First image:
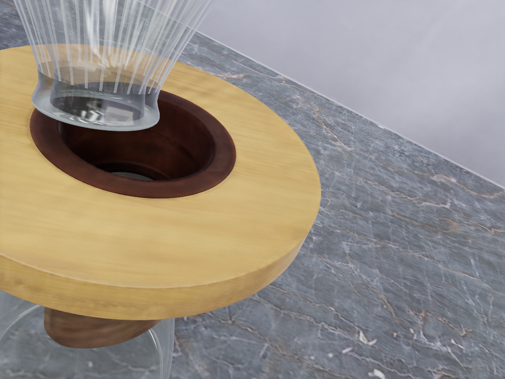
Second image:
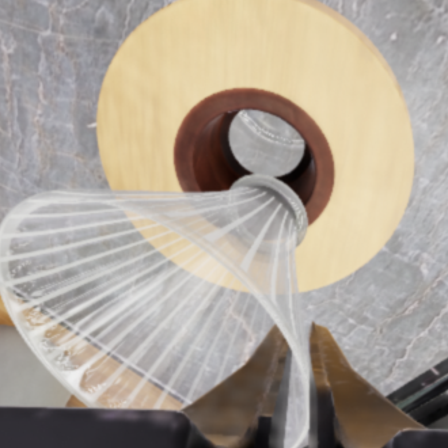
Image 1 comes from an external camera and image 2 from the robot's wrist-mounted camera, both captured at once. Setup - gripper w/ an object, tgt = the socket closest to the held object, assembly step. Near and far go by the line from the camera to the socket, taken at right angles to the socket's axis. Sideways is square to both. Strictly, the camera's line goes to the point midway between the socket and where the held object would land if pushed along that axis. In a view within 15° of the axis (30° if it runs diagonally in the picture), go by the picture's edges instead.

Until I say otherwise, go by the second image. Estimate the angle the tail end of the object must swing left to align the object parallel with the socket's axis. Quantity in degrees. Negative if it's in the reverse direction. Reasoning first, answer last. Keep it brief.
Leading end at (267,214)
50 mm back along its center line: (200,291)
If it were straight, that would be at (239,296)
The difference has a component of 37.9 px left
At about 3.28 px/mm, that's 37.9 / 3.28 = 11.6 mm
Its tail end leans asin(11.6 / 50) = 13° that way, so its leading end points right
Answer: -13

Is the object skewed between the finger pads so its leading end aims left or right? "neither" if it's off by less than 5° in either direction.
right

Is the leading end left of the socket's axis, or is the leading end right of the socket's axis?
right

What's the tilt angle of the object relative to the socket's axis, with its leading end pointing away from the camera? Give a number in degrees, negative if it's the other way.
-6

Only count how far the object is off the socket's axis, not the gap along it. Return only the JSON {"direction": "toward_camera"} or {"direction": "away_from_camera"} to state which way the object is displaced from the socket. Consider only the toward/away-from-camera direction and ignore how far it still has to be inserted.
{"direction": "away_from_camera"}

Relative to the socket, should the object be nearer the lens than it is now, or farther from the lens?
Nearer
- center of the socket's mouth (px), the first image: (140,131)
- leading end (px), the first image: (98,111)
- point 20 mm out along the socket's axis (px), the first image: (151,73)
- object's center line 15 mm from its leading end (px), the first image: (103,57)
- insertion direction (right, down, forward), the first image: [-0.29, 0.76, 0.58]
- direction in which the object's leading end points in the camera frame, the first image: [-0.23, 0.90, 0.38]
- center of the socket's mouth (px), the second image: (253,171)
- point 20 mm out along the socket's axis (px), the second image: (242,197)
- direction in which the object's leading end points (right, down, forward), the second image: [0.35, -0.60, 0.72]
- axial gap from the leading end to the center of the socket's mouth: 8.5 mm
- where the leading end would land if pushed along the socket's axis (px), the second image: (271,203)
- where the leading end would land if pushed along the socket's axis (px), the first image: (95,136)
